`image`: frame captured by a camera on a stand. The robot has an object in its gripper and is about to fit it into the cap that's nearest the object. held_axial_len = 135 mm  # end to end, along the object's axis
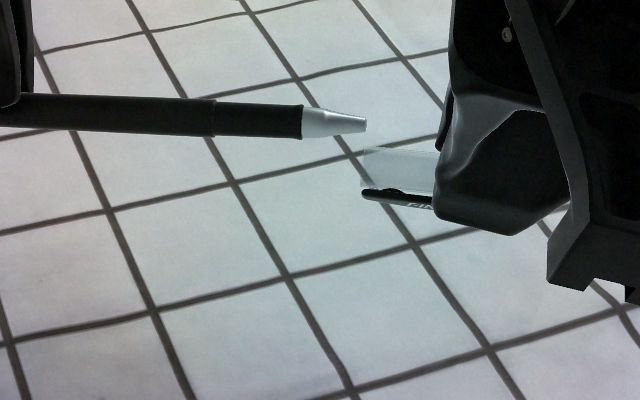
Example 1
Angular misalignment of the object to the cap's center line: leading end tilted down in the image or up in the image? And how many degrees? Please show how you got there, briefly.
Leading end at (366,124)
50 mm back along its center line: (161,116)
If it were straight, that would be at (161,105)
The difference has a component of 10.6 px down in the image
At about 4.12 px/mm, that's 10.6 / 4.12 = 2.6 mm
Its tail end leans asin(2.6 / 50) = 3° that way, so its leading end points up in the image
Answer: up, 3°

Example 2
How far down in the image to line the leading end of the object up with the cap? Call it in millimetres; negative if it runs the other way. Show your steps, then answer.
Leading end at (366,124), cap at (362,166)
Gap along the axis ≈ 0.4 mm
Pushed straight in, it lands at (368,125)
Its miss has a component of 41.6 px up in the image
Scale that way ≈ 4.22 px/mm
Offset = 41.6 / 4.22 = 9.9 mm
Answer: +9.9

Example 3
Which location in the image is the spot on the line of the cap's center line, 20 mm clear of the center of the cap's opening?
(277,158)

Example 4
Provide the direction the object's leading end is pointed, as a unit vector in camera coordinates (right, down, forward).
[1.00, 0.05, -0.08]
